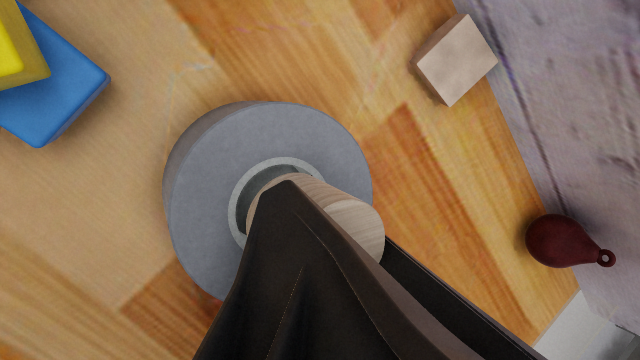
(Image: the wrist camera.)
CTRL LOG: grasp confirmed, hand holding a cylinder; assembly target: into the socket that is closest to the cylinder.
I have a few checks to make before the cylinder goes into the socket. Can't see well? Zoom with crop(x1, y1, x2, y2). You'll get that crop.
crop(220, 130, 370, 280)
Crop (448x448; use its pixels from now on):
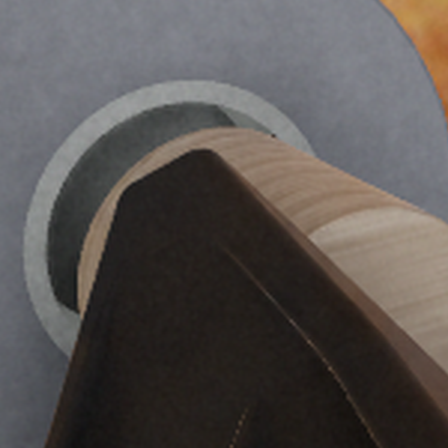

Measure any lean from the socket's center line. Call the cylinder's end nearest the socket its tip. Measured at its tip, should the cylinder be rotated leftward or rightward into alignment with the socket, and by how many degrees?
Rightward, 8°

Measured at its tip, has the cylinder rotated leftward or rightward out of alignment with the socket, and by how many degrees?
Leftward, 8°

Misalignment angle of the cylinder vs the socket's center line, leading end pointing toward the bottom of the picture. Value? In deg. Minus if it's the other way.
-5

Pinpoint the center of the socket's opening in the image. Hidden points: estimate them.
(185, 239)

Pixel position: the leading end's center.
(209, 262)

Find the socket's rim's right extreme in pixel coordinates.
(312, 224)

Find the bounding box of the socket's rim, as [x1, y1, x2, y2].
[46, 103, 311, 372]

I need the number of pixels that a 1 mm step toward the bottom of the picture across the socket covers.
8.3

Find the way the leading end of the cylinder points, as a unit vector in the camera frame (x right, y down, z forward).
[-0.53, -0.26, 0.81]

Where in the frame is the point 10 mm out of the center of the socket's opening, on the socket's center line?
(215, 263)

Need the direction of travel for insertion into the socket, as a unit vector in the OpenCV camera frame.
[-0.41, -0.19, 0.89]

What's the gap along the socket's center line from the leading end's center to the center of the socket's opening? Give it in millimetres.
9.2 mm

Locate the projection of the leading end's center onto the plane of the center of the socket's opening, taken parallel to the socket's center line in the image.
(181, 240)

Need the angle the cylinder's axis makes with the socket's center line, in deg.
10°
